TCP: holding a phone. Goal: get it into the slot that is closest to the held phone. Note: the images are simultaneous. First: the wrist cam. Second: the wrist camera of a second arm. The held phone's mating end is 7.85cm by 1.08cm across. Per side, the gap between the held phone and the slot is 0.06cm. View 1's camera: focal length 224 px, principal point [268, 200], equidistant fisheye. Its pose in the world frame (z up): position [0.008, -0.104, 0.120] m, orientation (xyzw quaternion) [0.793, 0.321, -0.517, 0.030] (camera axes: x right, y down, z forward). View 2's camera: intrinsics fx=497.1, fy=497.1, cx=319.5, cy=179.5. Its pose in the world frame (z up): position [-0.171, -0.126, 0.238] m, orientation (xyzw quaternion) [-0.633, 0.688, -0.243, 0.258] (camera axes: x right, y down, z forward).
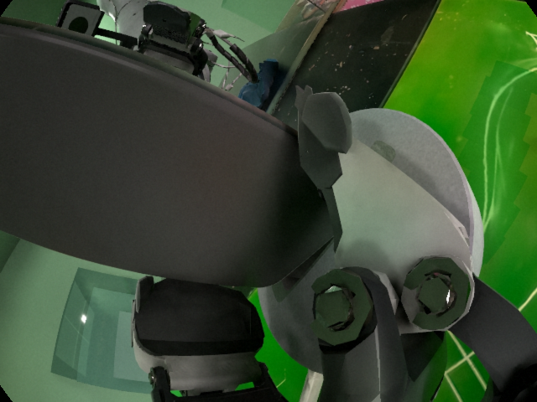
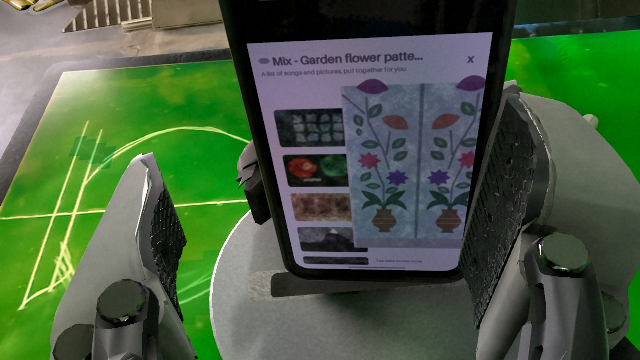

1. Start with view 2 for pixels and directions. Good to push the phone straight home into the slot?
No. Swing the phone's back end 4° right and 5° to the near side, pivoting on its leading end. Roll it 9° counterclockwise, as seen from its back end. Move the phone 6.3 mm left and 1.4 mm to the near side. Then slide it straight in.

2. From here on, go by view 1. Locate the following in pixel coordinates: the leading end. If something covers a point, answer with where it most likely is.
[315, 242]

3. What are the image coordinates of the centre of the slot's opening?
[325, 232]

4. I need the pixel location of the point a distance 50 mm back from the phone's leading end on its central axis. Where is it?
[220, 219]

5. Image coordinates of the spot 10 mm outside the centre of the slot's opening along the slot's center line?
[310, 228]

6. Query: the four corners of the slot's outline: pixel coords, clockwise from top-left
[367, 157], [384, 169], [286, 293], [279, 276]

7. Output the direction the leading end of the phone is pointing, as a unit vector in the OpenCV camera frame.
[0.79, 0.27, 0.56]

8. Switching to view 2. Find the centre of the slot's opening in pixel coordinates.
[360, 278]

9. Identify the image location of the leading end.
[375, 273]

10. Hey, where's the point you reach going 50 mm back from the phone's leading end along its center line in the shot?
[372, 193]

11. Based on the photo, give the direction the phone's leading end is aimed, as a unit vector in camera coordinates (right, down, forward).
[0.10, 0.72, 0.68]

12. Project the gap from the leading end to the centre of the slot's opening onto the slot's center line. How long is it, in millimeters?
1.9 mm

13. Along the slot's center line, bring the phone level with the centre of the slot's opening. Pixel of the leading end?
[375, 276]

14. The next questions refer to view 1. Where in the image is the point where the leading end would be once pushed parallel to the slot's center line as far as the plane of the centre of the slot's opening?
[318, 243]
